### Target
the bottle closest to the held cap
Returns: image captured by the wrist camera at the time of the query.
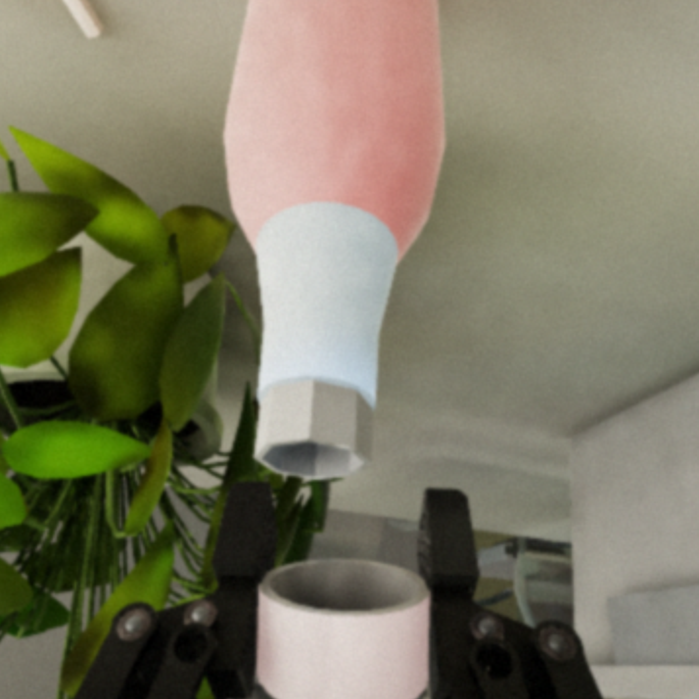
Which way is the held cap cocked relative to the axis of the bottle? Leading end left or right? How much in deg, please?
left, 2 degrees
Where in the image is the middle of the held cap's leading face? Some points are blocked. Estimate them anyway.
[344, 583]
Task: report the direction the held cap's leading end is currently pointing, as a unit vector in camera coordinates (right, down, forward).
[0.02, -1.00, 0.00]
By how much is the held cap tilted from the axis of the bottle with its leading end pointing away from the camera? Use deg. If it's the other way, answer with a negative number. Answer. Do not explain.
-26
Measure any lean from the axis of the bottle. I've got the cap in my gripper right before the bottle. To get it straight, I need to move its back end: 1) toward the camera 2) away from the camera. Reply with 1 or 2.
1
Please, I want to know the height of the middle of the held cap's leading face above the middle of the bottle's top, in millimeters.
25.6 mm
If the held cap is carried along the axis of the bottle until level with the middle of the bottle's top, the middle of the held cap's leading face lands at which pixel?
[349, 447]
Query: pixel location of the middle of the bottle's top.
[312, 460]
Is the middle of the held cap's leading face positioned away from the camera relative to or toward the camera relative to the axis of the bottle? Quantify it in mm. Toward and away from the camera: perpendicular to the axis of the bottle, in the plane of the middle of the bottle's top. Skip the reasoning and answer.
toward, 9.1 mm
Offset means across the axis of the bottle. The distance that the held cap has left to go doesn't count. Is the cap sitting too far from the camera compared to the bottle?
No
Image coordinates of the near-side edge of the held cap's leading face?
[347, 616]
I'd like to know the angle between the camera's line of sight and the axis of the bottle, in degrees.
70 degrees
